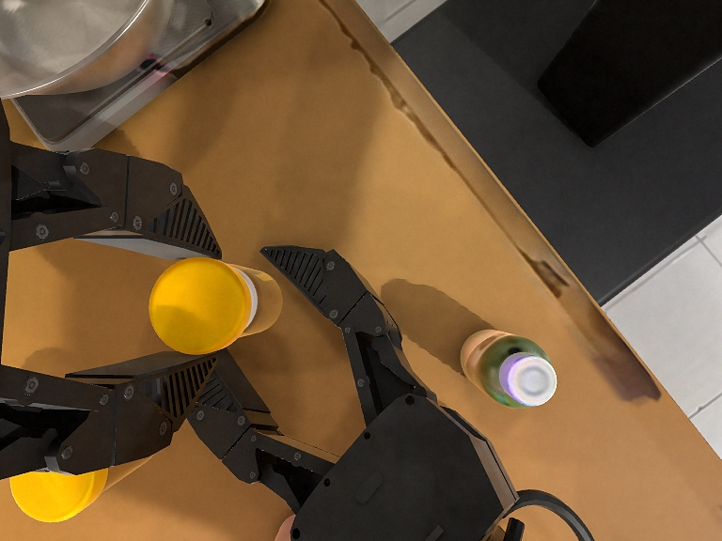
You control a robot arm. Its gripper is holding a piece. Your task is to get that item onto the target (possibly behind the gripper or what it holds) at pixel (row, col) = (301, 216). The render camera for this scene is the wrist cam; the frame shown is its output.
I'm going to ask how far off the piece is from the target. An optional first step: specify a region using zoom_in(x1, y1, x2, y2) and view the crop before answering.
zoom_in(140, 220, 290, 370)
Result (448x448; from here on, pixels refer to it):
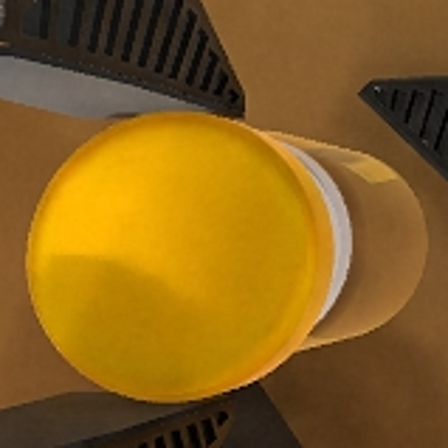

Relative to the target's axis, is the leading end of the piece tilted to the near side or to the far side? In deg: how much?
2° to the far side

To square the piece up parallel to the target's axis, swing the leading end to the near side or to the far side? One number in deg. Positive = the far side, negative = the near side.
-2

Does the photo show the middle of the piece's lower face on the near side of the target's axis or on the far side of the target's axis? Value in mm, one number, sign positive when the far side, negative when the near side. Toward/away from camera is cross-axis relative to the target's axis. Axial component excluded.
-0.4

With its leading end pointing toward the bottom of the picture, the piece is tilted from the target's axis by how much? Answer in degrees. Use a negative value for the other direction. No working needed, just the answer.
+1

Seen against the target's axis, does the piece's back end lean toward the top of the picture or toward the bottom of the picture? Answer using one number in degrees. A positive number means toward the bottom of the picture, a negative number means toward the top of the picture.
-1

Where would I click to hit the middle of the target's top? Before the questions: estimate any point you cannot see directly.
(227,244)

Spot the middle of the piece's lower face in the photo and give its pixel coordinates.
(198,255)

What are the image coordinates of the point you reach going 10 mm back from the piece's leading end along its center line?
(173,254)

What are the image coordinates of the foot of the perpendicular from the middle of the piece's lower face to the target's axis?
(195,244)

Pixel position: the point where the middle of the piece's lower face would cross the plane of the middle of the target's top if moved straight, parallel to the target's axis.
(229,254)
